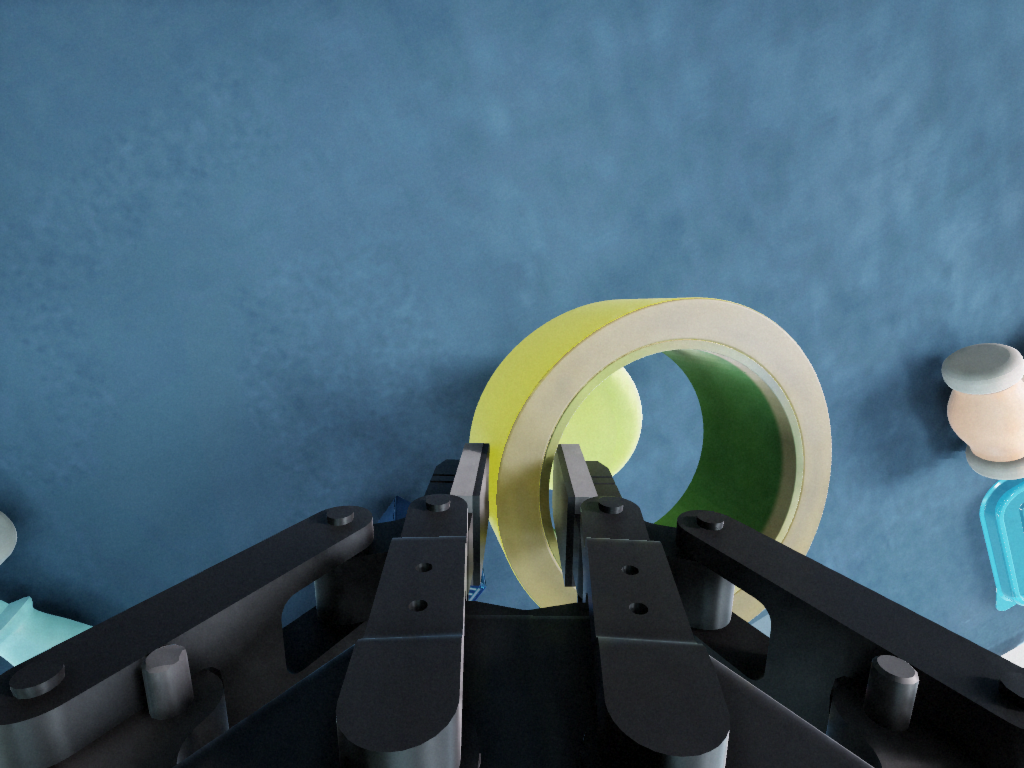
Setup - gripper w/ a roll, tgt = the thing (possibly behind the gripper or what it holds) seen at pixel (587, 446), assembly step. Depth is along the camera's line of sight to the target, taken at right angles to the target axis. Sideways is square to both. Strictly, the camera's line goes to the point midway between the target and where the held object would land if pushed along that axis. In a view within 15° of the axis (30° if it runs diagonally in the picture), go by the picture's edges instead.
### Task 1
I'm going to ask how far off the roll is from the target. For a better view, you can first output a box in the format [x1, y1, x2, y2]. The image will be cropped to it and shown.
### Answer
[400, 240, 830, 670]
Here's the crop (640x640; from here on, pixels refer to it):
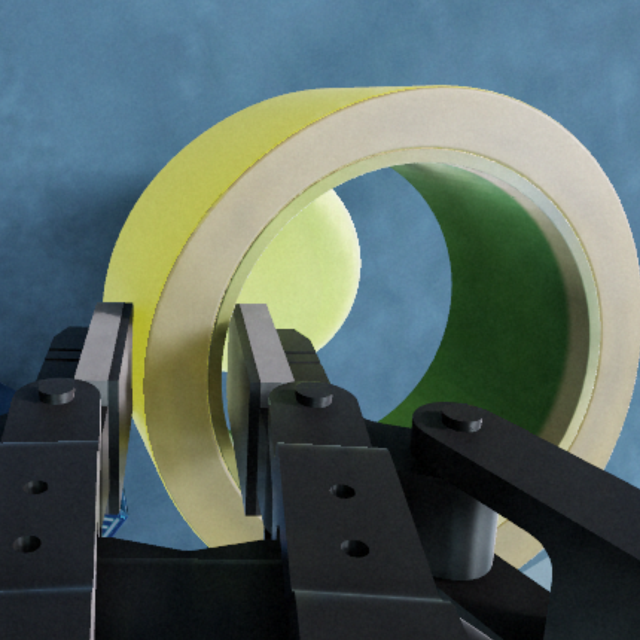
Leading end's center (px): (313, 298)
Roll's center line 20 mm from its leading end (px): (348, 320)
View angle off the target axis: 30 degrees
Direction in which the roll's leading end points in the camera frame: [-0.22, -0.14, 0.97]
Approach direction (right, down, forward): [-0.17, -0.31, 0.94]
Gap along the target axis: 10 mm
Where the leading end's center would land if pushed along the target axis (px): (300, 283)

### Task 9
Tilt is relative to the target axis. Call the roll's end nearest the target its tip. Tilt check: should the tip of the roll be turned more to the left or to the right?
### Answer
right

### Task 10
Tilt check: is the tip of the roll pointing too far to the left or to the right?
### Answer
left

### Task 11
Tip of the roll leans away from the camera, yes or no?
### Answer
Yes

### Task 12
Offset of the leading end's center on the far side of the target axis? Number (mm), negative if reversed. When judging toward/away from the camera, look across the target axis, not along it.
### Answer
-2
